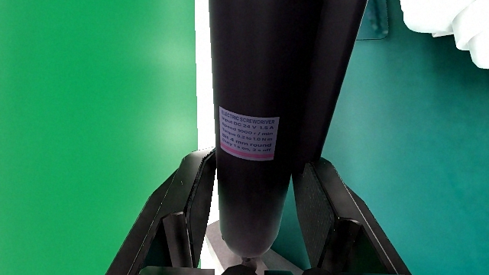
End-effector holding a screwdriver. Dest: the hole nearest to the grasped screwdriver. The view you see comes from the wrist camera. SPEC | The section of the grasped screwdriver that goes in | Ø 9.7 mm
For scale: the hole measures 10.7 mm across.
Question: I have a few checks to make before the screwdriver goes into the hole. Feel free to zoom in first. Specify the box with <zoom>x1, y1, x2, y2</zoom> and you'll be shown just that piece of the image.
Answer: <zoom>200, 175, 300, 275</zoom>
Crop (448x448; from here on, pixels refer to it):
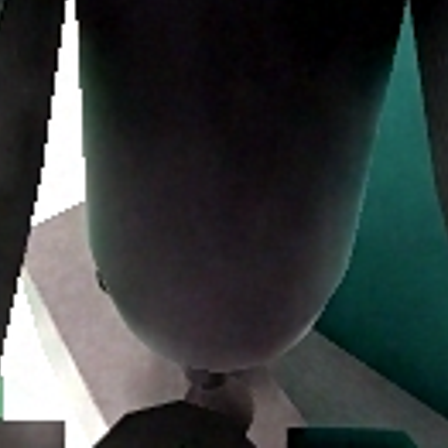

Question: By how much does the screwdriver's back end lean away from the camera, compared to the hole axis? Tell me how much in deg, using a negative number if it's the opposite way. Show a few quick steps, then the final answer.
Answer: If it were straight, the screwdriver would be seen about 35° from end-on
It's seen about 27° from end-on
Its back end leans 35 - 27 = 8° closer to the camera, so its leading end points farther from the camera
Answer: -8

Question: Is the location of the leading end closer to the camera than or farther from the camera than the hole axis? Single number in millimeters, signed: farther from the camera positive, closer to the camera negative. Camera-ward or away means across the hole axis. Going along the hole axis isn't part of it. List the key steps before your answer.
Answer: Leading end at (208, 360), hole at (217, 409)
Gap along the axis ≈ 1.3 mm
Pushed straight in, it lands at (209, 366)
Its miss has a component of 43.9 px farther from the camera
Scale that way ≈ 6.53 px/mm
Offset = 43.9 / 6.53 = 6.7 mm
Answer: 6.7
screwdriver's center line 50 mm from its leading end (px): (226, 144)
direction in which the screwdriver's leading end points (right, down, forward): [-0.04, 0.83, 0.56]
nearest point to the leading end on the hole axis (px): (216, 403)
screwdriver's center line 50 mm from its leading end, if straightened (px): (161, 104)
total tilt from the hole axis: 12°
